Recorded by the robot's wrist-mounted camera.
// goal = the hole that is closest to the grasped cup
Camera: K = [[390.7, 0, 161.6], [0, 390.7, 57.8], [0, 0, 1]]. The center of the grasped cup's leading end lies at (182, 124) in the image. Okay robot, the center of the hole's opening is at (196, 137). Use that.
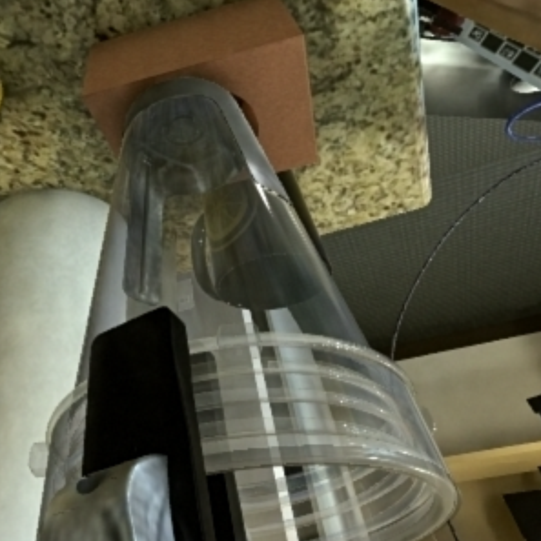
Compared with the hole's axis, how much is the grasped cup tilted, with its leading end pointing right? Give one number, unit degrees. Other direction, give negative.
-1
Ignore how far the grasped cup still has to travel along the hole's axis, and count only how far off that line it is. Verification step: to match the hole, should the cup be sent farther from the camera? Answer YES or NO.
YES
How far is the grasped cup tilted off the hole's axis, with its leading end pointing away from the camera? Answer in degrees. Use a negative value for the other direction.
6
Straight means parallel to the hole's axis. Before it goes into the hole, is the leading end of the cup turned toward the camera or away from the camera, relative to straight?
away
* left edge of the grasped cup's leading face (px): (127, 132)
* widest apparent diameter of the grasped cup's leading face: 113 px
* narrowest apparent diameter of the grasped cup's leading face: 90 px
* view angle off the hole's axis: 47 degrees
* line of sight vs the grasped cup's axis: 39 degrees
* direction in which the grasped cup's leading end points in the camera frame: [-0.05, -0.48, 0.88]
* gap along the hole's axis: 0.0062 m
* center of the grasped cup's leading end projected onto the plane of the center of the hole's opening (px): (181, 117)
